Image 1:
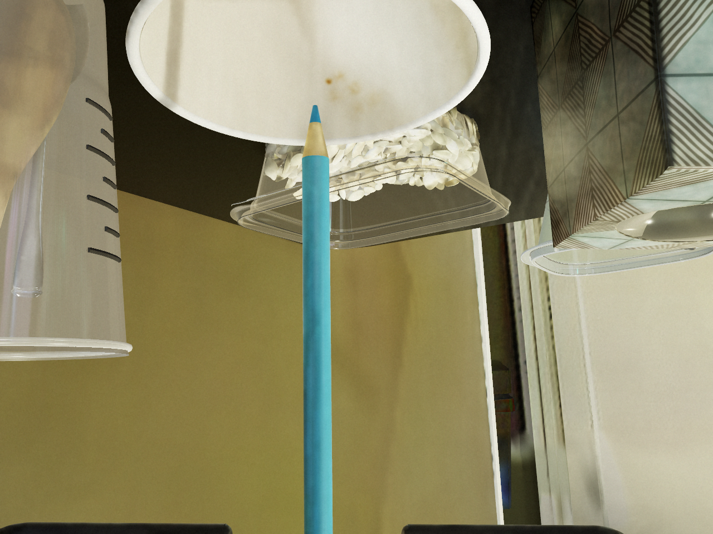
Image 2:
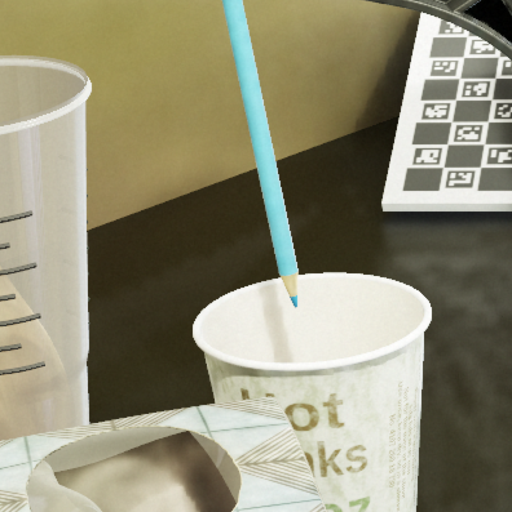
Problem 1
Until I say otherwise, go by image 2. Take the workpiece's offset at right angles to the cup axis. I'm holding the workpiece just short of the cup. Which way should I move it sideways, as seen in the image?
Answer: Right.
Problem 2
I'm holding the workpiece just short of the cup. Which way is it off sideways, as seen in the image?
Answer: Left.
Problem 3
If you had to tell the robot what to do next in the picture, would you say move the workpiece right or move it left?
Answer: I'd say move it right.
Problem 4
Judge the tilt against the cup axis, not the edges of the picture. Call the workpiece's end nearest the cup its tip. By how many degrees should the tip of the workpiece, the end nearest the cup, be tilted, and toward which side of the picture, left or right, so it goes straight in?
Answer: 6° to the left
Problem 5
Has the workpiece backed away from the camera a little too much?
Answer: No
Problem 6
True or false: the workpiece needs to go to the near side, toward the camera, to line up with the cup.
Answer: False
